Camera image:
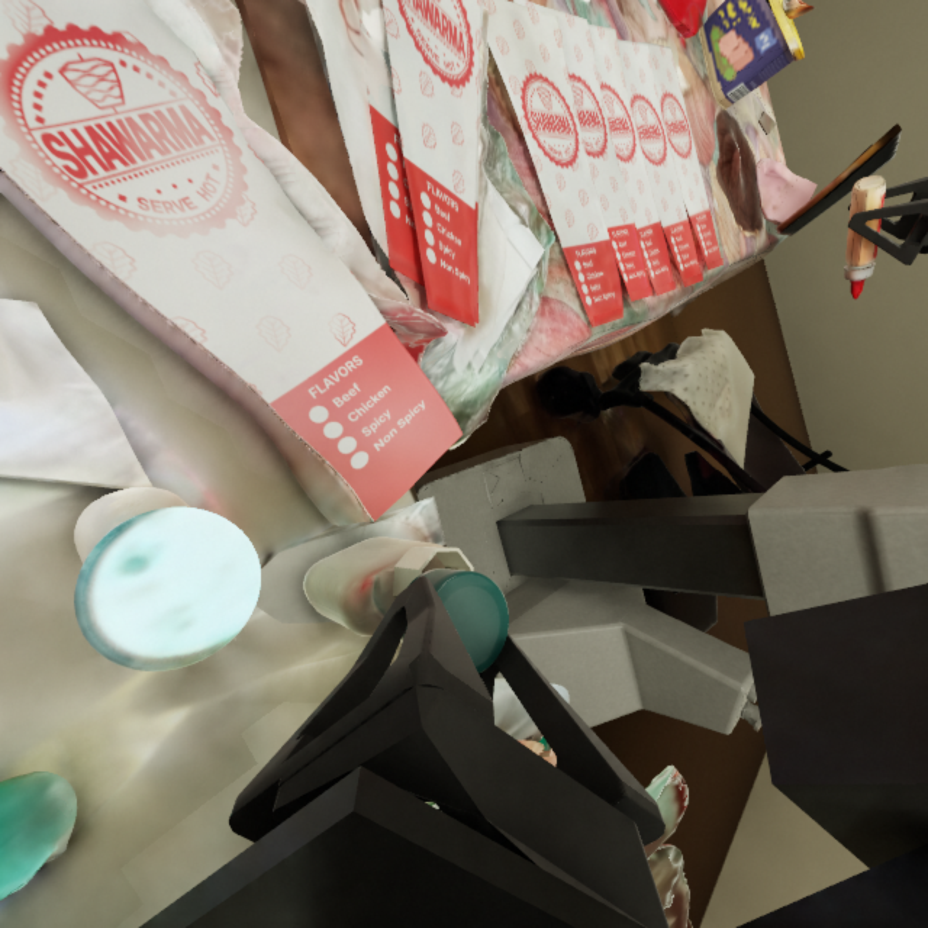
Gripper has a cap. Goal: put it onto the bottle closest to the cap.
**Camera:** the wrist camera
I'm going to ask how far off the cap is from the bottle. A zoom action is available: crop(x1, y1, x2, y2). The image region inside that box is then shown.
crop(290, 490, 550, 750)
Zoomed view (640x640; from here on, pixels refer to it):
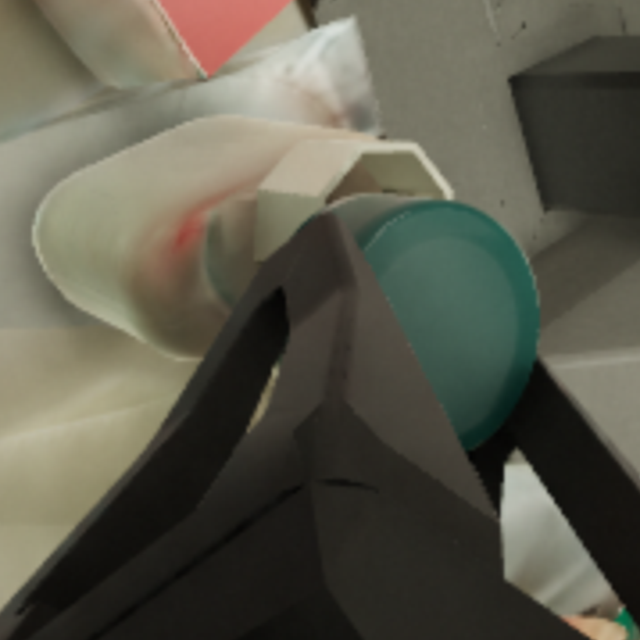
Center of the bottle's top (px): (387,229)
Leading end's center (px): (368,309)
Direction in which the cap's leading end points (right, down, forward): [-0.52, 0.14, 0.84]
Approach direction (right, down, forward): [-0.64, 0.11, 0.76]
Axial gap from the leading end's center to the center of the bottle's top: 4.9 mm
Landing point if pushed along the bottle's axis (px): (350,305)
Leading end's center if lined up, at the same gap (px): (405,232)
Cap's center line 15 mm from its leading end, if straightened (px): (430,324)

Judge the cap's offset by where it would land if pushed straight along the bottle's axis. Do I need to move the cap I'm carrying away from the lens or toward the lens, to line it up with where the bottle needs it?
I need to move it away from the lens.

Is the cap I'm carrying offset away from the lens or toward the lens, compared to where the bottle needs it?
It's offset toward the lens.

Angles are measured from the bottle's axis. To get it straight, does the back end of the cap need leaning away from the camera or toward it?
Away from the camera

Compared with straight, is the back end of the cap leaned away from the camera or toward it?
Toward the camera
